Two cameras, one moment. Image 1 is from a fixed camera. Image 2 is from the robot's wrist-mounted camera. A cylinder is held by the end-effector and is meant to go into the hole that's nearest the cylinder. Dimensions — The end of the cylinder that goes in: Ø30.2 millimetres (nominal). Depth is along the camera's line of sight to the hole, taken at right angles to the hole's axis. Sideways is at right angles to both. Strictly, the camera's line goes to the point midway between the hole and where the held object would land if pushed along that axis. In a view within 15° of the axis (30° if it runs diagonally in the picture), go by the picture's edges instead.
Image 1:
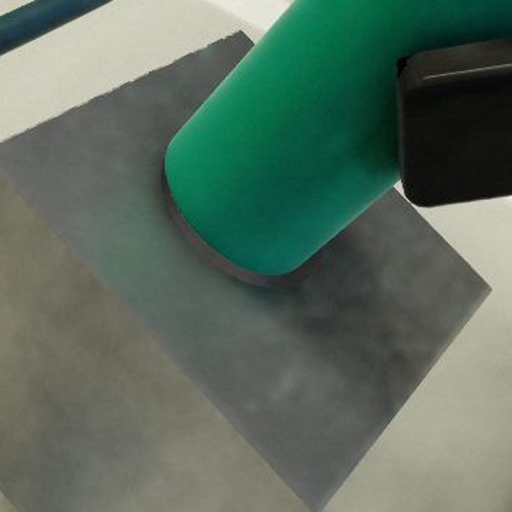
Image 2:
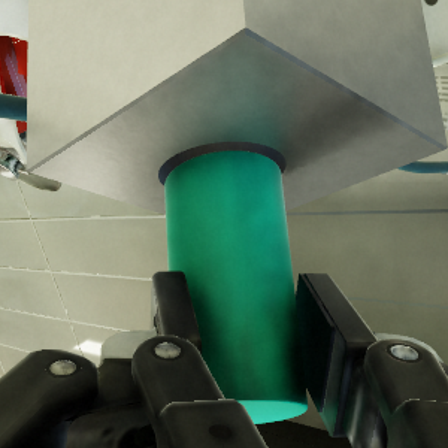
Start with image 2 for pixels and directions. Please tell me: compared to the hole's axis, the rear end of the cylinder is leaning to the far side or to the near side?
Near side
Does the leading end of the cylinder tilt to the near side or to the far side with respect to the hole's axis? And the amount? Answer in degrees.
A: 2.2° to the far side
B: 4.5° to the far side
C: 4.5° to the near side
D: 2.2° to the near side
B
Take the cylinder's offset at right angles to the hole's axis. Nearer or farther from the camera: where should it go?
nearer
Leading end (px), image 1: (237,200)
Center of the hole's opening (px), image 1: (244,208)
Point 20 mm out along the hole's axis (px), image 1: (312,131)
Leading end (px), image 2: (221,180)
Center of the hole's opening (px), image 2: (221,171)
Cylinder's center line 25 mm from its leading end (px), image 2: (229,268)
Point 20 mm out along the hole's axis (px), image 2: (226,244)
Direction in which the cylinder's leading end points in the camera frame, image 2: [-0.02, -0.93, 0.37]
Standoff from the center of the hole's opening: 1.3 mm
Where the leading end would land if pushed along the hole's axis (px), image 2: (221,175)
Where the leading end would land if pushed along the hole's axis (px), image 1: (233,205)
